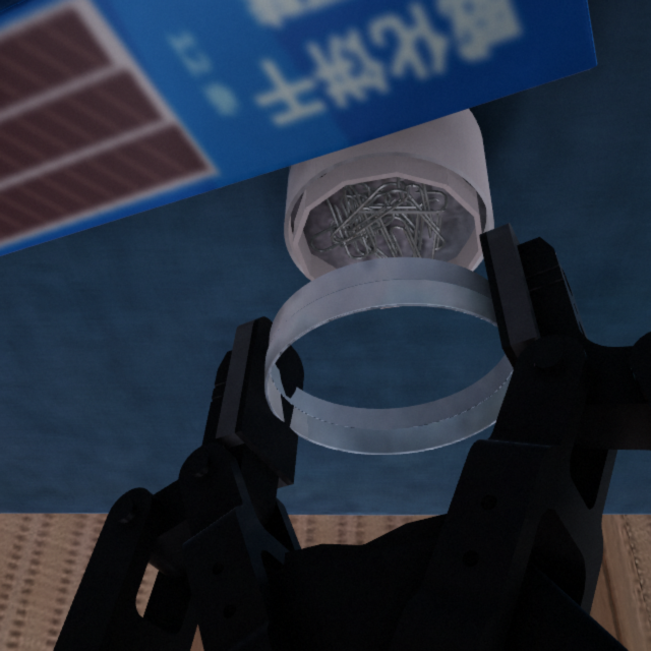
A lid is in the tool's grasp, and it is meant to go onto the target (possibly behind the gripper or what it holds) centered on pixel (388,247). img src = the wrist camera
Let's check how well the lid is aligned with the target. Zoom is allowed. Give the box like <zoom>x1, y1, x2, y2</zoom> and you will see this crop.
<zoom>160, 130, 540, 510</zoom>
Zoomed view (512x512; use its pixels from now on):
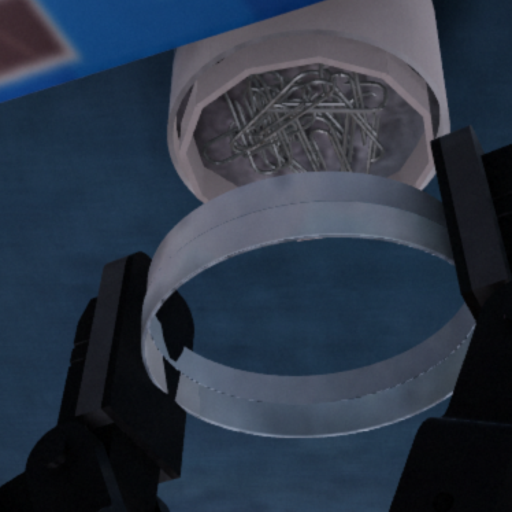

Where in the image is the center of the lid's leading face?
(311, 286)

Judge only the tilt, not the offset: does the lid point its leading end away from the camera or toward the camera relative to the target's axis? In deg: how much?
Away, 0.2 deg

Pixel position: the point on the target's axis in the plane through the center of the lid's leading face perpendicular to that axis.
(311, 296)

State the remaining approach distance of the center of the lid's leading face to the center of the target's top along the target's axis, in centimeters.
3.4 cm

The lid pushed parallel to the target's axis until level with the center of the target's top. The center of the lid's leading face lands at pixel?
(307, 147)

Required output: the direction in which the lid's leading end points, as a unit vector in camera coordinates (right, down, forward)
[-0.03, -0.77, 0.63]

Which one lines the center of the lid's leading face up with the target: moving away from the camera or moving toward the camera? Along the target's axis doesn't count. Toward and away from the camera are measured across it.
Away

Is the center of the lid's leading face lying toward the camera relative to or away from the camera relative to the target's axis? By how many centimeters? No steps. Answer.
Toward, 0.3 cm

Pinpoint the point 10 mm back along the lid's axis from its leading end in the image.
(316, 333)

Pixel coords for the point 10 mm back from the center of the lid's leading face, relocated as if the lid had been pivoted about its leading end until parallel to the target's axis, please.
(312, 333)

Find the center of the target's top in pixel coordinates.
(307, 158)
